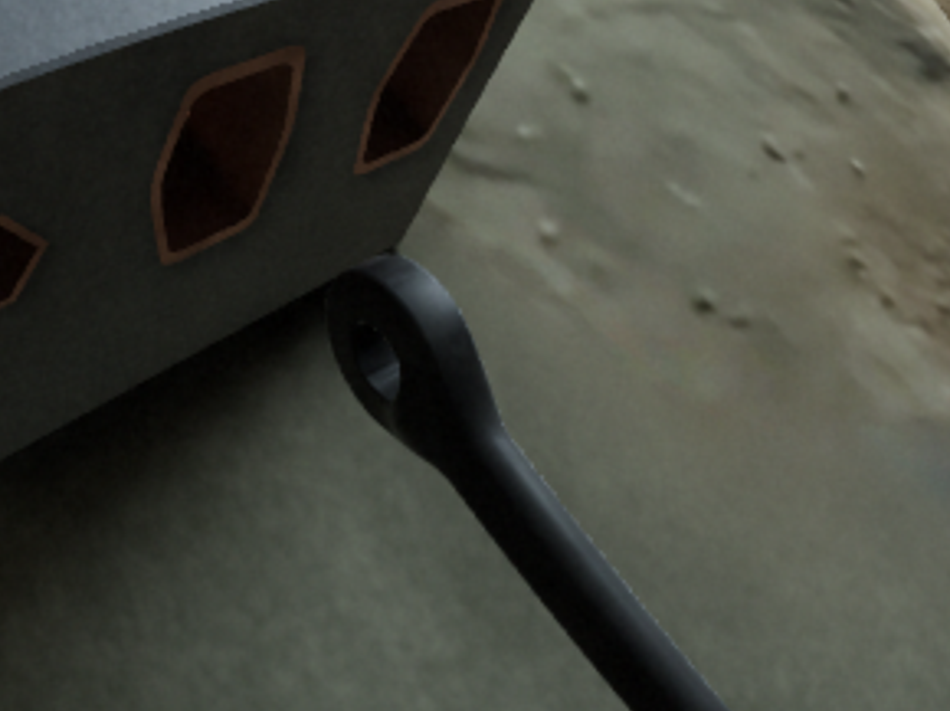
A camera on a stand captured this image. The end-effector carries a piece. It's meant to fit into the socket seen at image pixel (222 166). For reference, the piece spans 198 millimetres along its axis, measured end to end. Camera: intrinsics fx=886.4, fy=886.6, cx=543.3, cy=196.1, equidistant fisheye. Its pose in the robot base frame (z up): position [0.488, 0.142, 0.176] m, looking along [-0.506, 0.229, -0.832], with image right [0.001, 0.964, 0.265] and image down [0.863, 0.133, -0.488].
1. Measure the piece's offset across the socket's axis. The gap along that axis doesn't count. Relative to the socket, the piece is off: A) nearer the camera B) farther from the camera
B
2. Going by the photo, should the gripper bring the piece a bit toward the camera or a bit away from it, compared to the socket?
A bit toward the camera, 13 mm.
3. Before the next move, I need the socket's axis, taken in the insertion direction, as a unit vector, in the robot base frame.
[-0.74, -0.67, 0.00]
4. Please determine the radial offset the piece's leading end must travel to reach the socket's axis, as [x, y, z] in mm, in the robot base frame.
[4.8, -5.3, 11.3]
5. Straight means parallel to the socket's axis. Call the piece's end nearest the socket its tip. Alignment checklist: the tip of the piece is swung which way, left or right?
right
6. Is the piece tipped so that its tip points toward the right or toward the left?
Its tip points toward the right.
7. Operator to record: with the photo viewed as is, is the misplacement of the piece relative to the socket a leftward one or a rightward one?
Rightward
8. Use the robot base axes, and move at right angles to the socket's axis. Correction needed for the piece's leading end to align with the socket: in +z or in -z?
+z
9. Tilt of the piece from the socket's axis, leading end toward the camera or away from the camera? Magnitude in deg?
toward, 1.1 degrees
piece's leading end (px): (348, 273)
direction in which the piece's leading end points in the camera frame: [-0.60, -0.77, 0.22]
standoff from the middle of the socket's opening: 1.1 cm
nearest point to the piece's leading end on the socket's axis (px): (291, 262)
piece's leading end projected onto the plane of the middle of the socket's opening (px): (285, 190)
